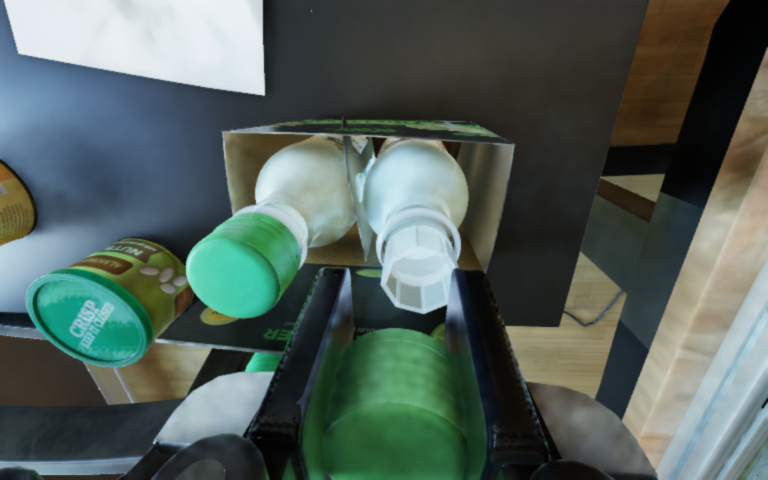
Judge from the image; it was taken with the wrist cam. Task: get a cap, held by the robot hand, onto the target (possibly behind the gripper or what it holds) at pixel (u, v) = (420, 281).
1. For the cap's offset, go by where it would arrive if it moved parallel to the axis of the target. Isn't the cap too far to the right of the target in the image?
No
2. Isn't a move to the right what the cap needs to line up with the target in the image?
Yes
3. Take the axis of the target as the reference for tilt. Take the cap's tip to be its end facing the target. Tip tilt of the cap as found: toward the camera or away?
As found, the tip is tilted 3° away from the camera.
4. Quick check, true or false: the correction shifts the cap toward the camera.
True
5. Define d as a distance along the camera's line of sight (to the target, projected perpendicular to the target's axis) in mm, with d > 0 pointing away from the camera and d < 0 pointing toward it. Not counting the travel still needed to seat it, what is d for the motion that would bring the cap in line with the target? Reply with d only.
-9.8
